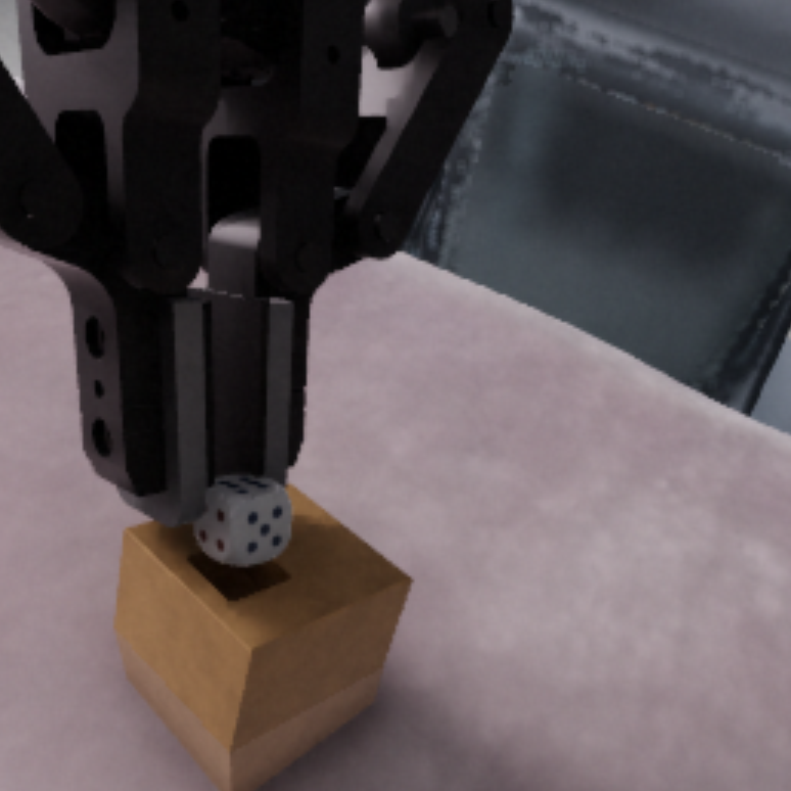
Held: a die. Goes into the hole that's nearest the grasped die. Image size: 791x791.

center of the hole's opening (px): (239, 568)
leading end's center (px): (242, 551)
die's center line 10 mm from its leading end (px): (243, 498)
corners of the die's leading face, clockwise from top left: (191, 548), (250, 533), (292, 555), (232, 572)
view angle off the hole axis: 52.6°
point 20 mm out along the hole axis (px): (258, 472)
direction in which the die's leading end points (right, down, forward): [-0.09, 0.94, 0.32]
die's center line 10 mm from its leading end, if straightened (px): (251, 504)
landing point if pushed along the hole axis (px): (239, 567)
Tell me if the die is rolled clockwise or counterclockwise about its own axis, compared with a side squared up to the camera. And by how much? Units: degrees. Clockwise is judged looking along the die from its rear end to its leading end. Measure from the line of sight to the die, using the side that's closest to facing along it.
35.3° counterclockwise
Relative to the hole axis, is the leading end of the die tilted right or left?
right
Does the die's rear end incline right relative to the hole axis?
no
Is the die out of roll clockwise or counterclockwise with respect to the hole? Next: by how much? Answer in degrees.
3.2° clockwise
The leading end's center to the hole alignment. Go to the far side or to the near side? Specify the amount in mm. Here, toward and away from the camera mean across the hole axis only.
0.2 mm to the near side
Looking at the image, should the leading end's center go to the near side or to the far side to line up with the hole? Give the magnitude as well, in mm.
0.2 mm to the near side
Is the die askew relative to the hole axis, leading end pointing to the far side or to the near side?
near side
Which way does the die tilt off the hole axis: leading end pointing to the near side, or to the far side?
near side
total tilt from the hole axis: 15.6°
